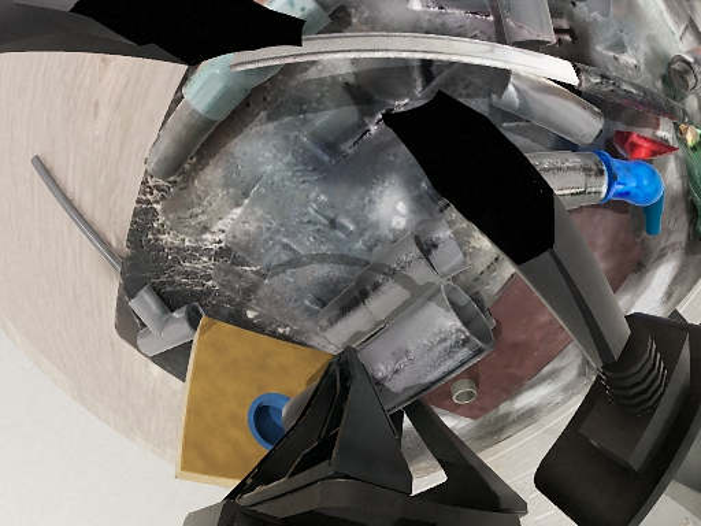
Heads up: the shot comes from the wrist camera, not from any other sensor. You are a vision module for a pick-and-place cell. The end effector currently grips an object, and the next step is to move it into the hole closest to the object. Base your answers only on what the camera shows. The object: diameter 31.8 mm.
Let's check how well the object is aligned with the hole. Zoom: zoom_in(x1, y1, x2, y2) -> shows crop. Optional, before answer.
zoom_in(160, 246, 440, 526)
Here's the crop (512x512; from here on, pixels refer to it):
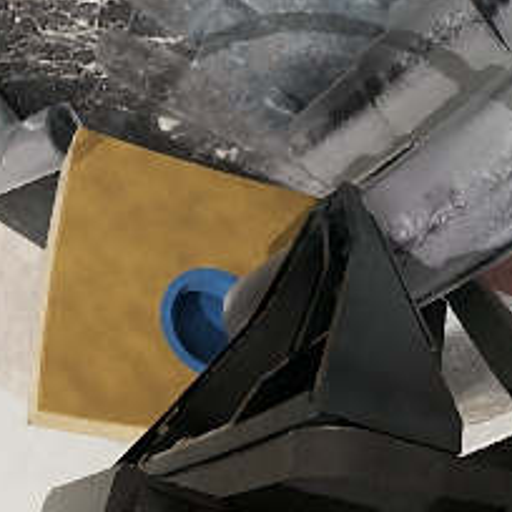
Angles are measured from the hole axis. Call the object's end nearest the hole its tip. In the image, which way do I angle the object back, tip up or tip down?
Tip down
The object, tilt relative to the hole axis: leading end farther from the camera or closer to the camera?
closer
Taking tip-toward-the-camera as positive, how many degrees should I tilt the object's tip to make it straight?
-2 degrees
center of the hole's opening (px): (219, 322)
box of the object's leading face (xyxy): [222, 275, 312, 372]
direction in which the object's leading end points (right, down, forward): [-0.62, 0.65, 0.44]
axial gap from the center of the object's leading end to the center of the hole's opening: 23.5 mm
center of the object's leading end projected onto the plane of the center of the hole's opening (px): (236, 346)
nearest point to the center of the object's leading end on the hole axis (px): (250, 297)
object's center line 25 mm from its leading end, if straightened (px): (313, 291)
